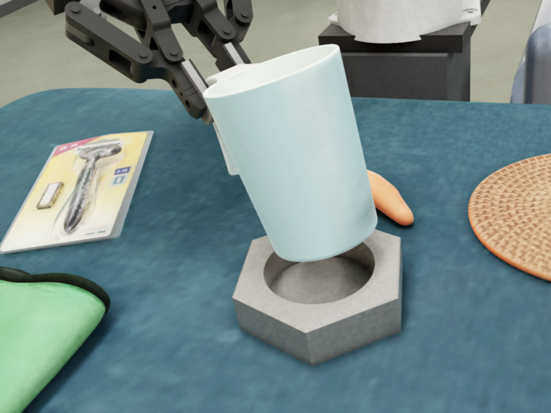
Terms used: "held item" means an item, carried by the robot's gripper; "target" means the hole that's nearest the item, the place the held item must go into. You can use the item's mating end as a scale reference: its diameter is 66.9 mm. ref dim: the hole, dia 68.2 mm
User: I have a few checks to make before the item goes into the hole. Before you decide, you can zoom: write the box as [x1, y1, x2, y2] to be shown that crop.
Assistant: [130, 30, 460, 360]
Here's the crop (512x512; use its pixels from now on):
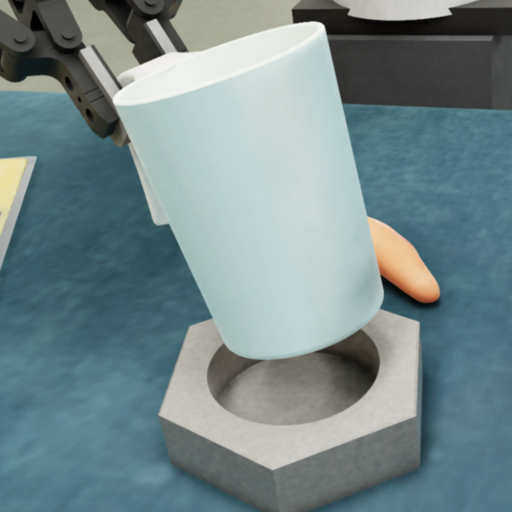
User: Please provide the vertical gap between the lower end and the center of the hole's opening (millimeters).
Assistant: 18.1
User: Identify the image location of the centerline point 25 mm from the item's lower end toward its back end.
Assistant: [284, 261]
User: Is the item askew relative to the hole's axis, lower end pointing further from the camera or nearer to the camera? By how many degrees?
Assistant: 11.7 degrees nearer
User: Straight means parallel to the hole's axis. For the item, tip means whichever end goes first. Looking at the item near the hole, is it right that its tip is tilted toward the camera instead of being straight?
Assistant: Yes
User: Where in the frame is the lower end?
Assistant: [304, 318]
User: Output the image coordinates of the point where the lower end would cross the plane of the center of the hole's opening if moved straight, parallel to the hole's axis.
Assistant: [309, 355]
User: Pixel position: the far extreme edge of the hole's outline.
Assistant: [285, 315]
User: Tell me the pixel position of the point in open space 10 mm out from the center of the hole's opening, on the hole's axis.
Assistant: [289, 346]
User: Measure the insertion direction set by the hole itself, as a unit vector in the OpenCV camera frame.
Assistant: [0.16, 0.83, 0.54]
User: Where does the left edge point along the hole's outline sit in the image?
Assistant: [206, 378]
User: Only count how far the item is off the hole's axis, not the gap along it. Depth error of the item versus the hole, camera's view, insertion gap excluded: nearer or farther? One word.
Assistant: farther
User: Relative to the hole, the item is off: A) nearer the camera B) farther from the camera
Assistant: B
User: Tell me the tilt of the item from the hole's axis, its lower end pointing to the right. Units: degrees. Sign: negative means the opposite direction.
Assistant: +9.4
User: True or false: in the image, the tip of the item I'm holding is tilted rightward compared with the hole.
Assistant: True
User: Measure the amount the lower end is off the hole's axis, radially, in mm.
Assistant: 8.9
